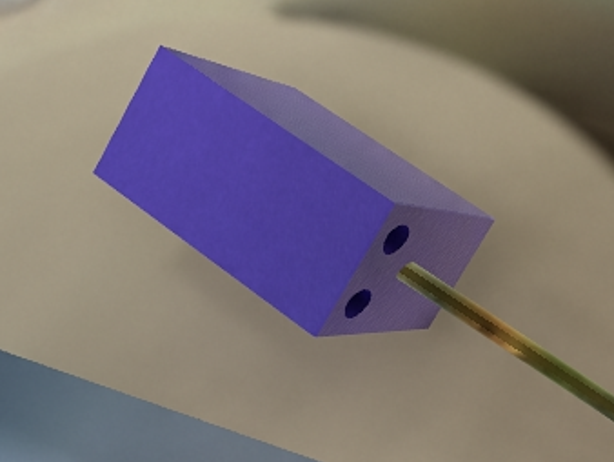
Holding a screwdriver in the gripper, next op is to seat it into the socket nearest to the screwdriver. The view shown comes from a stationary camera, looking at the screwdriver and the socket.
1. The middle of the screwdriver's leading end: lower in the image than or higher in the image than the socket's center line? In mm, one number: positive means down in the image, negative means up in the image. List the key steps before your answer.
Leading end at (403, 269), socket at (396, 239)
Gap along the axis ≈ 3.3 mm
Pushed straight in, it lands at (387, 257)
Its miss has a component of 19.9 px down in the image
Scale that way ≈ 6.41 px/mm
Offset = 19.9 / 6.41 = 3.1 mm
Final answer: 3.1
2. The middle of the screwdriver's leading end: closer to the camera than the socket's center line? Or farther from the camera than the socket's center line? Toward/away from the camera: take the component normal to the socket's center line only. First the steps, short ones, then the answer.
Leading end at (403, 269), socket at (396, 239)
Gap along the axis ≈ 3.3 mm
Pushed straight in, it lands at (387, 257)
Its miss has a component of 3.1 px farther from the camera
Scale that way ≈ 2.15 px/mm
Offset = 3.1 / 2.15 = 1.4 mm
Final answer: Farther
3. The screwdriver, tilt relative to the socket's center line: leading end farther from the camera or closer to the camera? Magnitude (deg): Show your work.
Leading end at (403, 269)
30 mm back along its center line: (565, 378)
If it were straight, that would be at (561, 378)
The difference has a component of 4.3 px farther from the camera
At about 1.21 px/mm, that's 4.3 / 1.21 = 3.6 mm
Its tail end leans asin(3.6 / 30) = 7° that way, so its leading end points closer to the camera
Final answer: 7° closer
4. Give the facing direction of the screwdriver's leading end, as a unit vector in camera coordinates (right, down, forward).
[-0.80, -0.55, 0.24]
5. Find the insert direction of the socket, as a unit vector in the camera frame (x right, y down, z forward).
[-0.76, -0.54, 0.35]
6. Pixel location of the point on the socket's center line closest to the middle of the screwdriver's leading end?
(412, 251)
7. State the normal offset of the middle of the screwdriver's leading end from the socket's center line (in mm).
3.4
